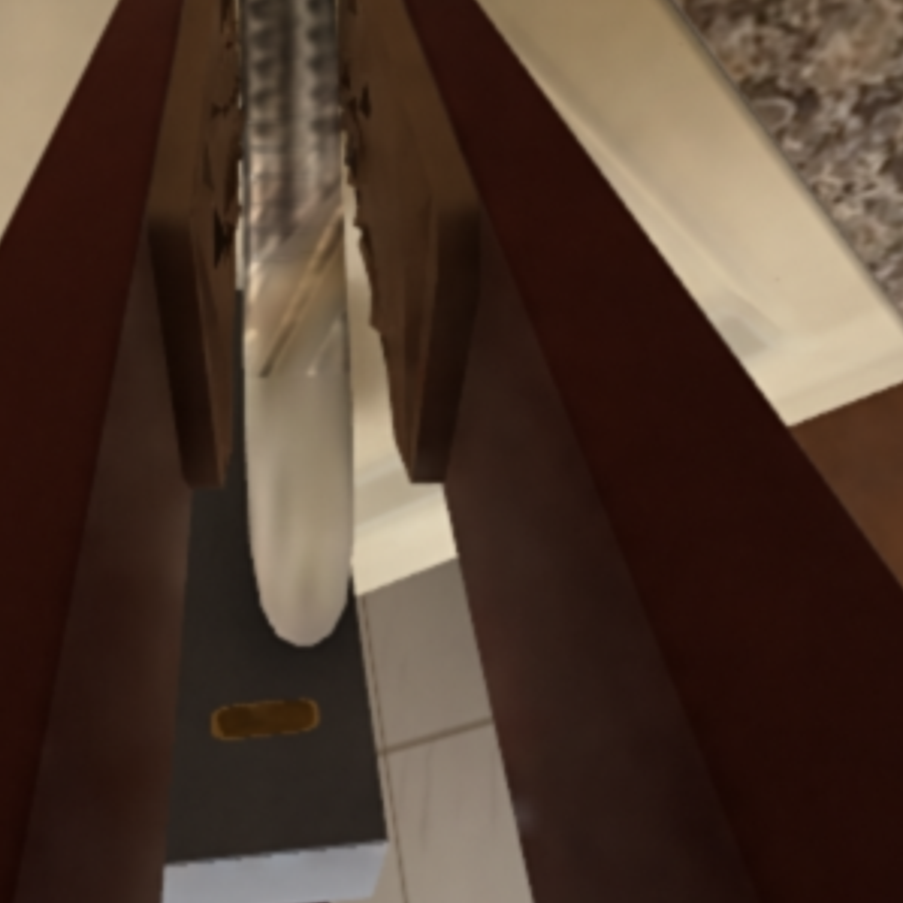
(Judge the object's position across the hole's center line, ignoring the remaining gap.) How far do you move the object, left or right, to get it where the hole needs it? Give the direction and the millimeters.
5.9 mm left

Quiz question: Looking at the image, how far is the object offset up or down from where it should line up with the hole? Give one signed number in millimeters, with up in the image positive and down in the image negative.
+3.4 mm

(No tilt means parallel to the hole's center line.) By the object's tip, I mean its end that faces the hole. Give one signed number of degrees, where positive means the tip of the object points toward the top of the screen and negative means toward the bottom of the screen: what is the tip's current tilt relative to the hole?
-21

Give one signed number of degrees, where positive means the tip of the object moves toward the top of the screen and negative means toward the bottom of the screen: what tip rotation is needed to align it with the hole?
21
